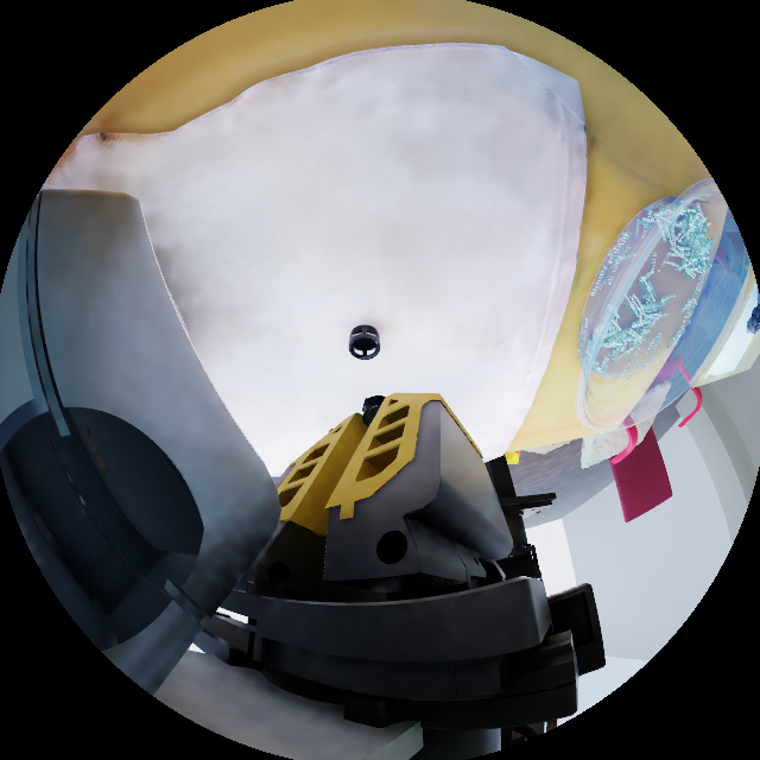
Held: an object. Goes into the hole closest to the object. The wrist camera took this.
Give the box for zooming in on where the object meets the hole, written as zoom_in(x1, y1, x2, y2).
zoom_in(290, 320, 420, 450)
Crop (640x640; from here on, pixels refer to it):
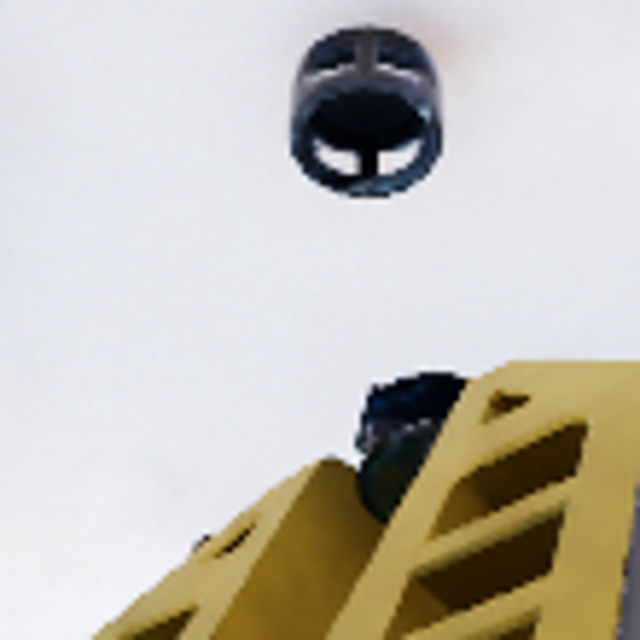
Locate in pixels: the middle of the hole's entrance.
[366, 143]
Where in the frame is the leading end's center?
[435, 426]
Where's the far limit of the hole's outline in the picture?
[367, 192]
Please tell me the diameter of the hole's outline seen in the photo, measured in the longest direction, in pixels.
130
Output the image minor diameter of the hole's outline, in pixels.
99
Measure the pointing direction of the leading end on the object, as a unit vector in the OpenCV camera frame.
[0.00, -0.63, 0.78]
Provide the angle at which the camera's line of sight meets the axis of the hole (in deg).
39
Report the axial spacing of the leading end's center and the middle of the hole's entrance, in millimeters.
34.0
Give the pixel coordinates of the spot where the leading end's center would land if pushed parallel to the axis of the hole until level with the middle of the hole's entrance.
[428, 169]
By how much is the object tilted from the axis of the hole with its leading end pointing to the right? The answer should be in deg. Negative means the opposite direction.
2
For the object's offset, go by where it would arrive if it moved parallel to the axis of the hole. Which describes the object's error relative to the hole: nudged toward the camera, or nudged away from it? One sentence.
It's nudged away from the camera.
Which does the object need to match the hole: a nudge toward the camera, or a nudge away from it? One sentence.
It needs a nudge toward the camera.
